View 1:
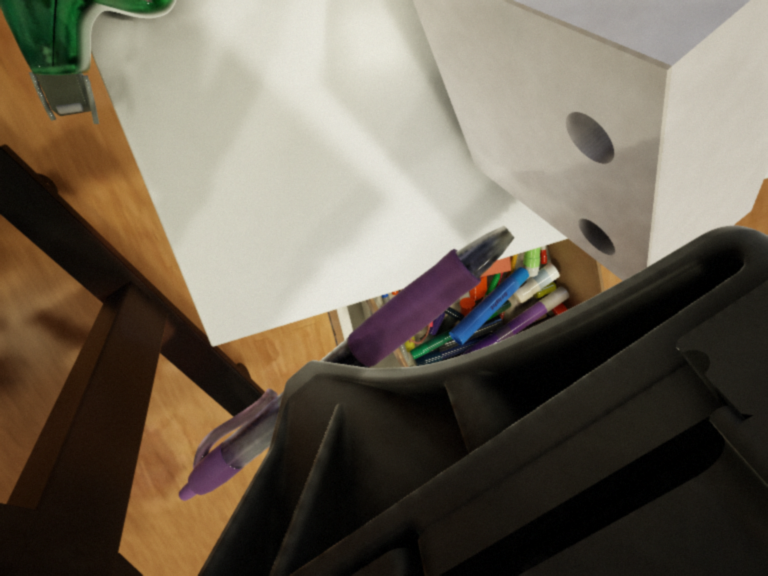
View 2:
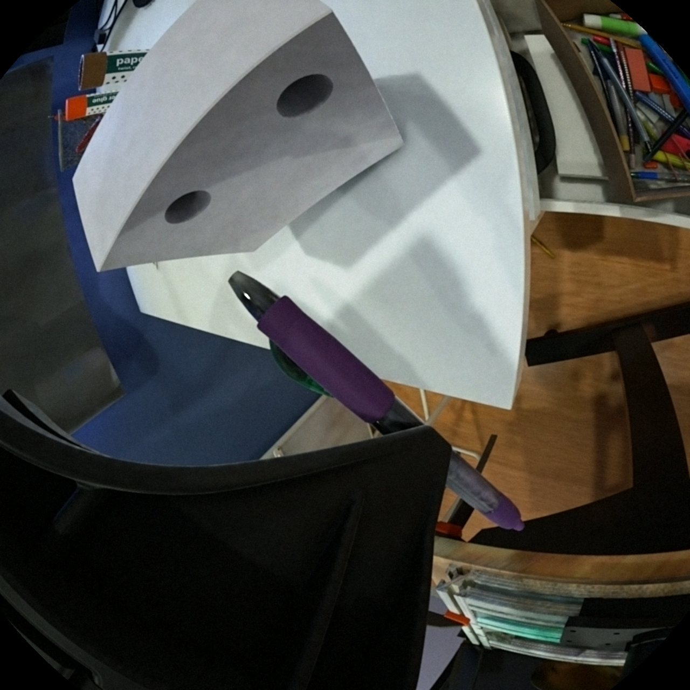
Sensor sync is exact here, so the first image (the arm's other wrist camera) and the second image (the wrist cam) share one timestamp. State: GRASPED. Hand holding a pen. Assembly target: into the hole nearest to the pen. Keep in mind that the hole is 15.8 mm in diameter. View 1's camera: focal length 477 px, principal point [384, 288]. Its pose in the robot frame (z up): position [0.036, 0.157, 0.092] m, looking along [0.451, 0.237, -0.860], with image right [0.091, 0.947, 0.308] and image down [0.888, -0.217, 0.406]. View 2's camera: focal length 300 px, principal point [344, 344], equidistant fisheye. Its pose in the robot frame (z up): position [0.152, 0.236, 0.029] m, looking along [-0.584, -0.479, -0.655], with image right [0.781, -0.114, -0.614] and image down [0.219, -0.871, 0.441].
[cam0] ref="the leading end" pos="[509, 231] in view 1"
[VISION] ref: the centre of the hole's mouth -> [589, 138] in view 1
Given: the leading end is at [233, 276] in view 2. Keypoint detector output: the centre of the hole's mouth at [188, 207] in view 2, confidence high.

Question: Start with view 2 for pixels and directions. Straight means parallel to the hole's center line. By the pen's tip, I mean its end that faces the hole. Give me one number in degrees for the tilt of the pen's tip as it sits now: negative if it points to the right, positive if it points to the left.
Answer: +17°
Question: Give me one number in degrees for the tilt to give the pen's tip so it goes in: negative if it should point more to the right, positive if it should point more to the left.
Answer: -17°
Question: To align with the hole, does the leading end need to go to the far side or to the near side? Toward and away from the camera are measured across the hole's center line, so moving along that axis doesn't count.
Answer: far side
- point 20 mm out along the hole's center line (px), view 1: [526, 190]
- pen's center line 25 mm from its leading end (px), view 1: [436, 290]
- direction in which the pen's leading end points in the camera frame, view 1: [0.72, -0.61, -0.32]
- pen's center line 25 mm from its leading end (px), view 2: [301, 339]
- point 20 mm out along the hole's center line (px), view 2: [213, 259]
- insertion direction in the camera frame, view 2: [-0.50, -0.86, -0.11]
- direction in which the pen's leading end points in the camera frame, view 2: [-0.73, -0.67, -0.15]
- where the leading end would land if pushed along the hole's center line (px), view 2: [192, 195]
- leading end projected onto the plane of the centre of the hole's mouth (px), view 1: [597, 157]
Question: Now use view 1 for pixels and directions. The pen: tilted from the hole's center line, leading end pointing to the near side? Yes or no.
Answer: yes
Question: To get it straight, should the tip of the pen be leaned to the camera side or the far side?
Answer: Lean it 17° to the far side.
